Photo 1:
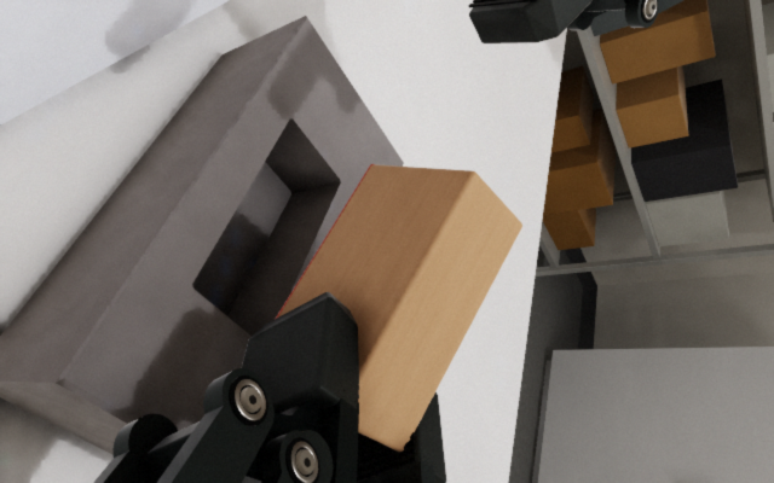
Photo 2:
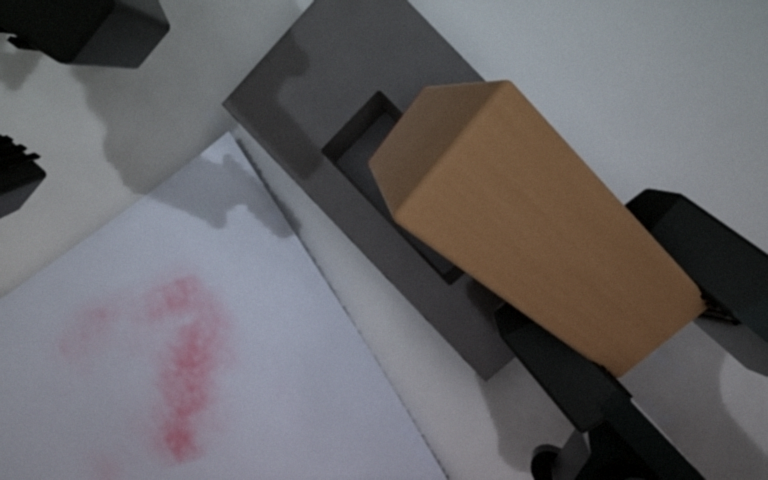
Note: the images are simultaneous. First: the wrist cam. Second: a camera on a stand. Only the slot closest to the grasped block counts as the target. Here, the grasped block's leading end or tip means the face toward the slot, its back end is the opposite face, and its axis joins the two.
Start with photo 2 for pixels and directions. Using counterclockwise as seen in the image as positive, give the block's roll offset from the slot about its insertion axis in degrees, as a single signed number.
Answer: 8

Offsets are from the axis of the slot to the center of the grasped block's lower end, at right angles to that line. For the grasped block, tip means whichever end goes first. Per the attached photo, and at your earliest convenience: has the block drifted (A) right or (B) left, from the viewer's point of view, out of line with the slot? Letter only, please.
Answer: A

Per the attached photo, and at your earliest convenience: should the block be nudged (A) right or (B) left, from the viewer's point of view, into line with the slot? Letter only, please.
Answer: B

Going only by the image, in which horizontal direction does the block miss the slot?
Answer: Rightward

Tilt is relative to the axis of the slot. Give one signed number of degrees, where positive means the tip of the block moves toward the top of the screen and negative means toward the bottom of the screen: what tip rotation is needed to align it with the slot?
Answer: -20

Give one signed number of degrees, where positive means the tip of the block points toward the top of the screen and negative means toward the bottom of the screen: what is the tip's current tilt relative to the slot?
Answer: 20

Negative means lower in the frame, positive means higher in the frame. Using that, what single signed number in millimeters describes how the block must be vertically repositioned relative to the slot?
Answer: +3.4 mm

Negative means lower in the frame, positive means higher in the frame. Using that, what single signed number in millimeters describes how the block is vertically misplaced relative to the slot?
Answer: -3.4 mm

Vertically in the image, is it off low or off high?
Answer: Low

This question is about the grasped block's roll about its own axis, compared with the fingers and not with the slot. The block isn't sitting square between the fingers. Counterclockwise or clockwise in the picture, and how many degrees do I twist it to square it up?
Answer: Clockwise, 7°

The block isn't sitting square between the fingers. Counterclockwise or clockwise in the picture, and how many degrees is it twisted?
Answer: Counterclockwise, 7°

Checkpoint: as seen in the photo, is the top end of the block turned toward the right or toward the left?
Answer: right
